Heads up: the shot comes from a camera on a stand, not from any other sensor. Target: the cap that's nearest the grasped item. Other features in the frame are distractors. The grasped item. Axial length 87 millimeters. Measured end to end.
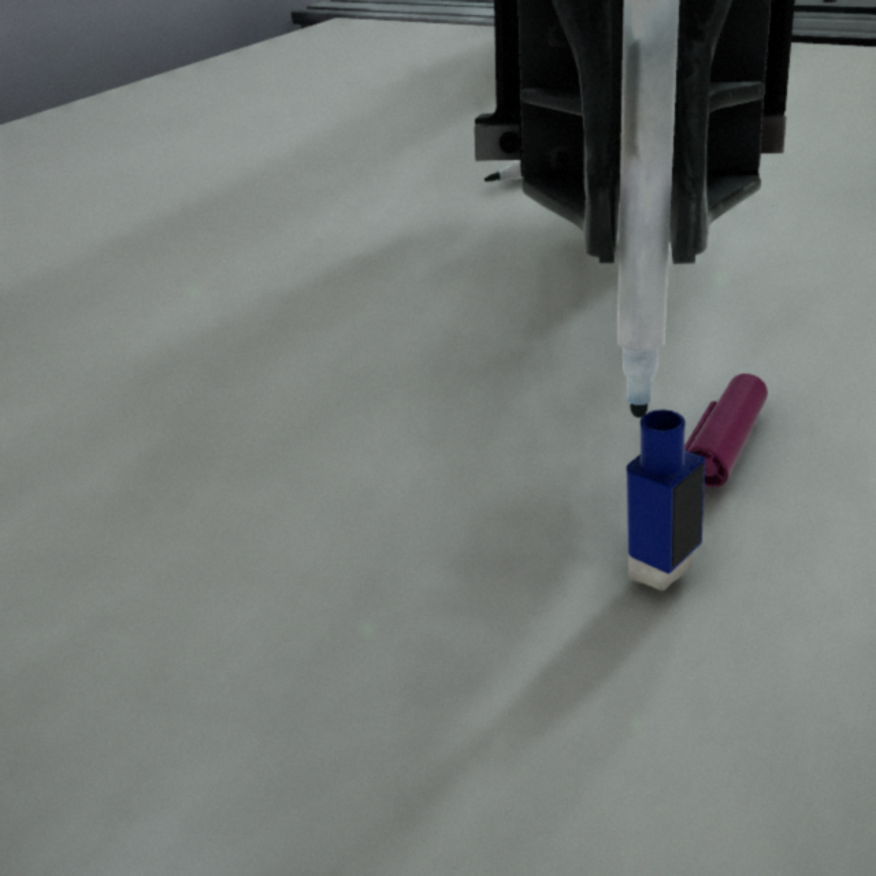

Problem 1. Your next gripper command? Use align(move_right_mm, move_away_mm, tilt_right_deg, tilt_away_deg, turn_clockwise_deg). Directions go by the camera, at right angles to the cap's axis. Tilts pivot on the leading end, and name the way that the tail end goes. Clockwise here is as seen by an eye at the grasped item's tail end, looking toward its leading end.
align(4.8, -0.3, -2, -10, 0)
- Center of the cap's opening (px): (662, 420)
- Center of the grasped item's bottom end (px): (638, 417)
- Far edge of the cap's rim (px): (662, 411)
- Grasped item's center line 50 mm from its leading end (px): (646, 166)
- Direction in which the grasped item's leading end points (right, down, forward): [0.05, 0.92, 0.39]

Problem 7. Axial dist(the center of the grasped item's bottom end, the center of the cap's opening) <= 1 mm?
Yes
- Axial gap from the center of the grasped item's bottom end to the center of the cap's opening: 0.7 mm
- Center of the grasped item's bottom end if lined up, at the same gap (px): (662, 417)
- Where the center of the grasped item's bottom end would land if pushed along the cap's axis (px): (638, 420)
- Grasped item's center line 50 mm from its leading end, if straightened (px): (637, 178)
